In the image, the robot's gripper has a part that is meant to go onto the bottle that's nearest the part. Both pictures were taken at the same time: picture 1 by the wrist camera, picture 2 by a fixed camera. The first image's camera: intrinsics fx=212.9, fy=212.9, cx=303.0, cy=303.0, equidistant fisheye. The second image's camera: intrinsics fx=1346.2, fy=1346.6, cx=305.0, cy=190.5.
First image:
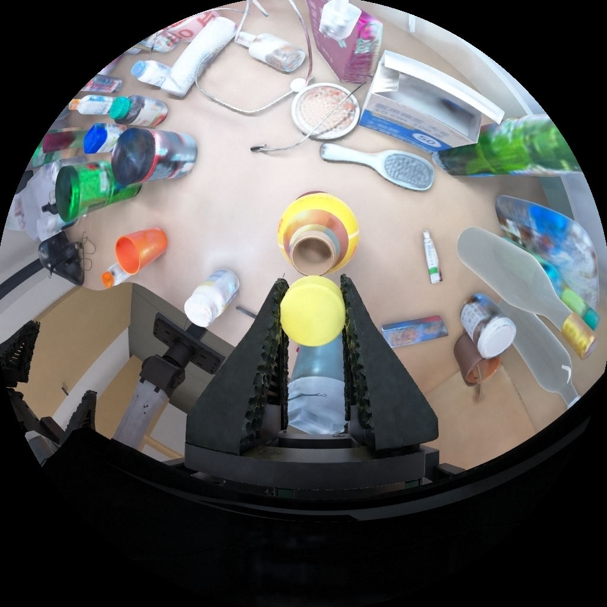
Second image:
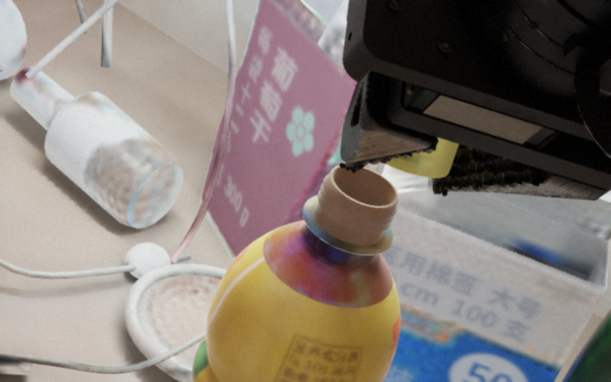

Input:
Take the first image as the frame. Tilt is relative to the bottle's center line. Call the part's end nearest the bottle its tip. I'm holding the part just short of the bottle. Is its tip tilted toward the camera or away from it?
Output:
Away from the camera.
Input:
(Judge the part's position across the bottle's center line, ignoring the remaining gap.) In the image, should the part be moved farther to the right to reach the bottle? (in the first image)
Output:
No
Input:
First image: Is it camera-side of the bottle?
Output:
No.
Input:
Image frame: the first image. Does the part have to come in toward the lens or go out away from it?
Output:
in
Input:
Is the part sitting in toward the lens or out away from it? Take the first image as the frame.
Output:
out
